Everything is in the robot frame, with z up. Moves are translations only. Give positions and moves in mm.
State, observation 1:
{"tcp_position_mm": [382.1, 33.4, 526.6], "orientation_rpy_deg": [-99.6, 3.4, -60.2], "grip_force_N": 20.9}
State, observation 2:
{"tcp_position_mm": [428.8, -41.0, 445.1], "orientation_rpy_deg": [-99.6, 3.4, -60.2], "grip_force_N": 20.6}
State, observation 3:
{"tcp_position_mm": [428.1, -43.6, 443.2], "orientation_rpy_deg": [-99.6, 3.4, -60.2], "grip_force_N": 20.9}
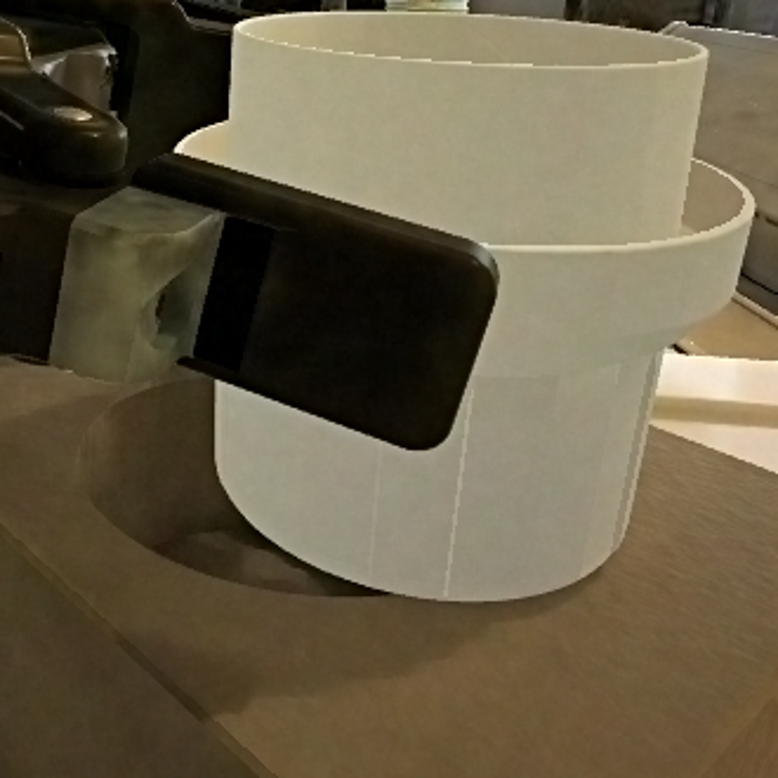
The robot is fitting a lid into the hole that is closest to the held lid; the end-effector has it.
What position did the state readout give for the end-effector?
[428.1, -43.6, 443.2]

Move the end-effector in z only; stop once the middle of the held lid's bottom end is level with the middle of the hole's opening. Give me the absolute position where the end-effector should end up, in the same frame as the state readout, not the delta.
[428.1, -43.6, 440.1]

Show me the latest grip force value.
20.9 N
